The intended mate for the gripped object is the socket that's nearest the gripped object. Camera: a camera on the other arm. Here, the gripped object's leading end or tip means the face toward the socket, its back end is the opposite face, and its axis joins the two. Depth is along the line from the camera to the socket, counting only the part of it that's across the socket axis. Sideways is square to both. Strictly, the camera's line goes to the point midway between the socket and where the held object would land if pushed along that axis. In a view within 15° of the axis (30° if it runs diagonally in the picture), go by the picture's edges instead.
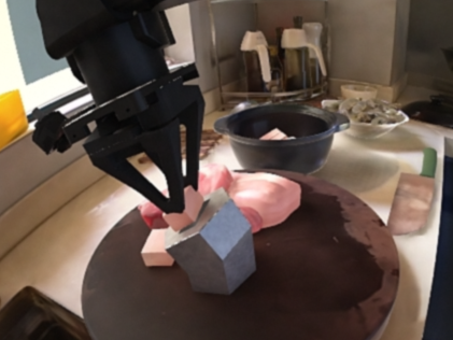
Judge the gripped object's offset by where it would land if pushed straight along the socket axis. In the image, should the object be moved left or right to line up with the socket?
Right
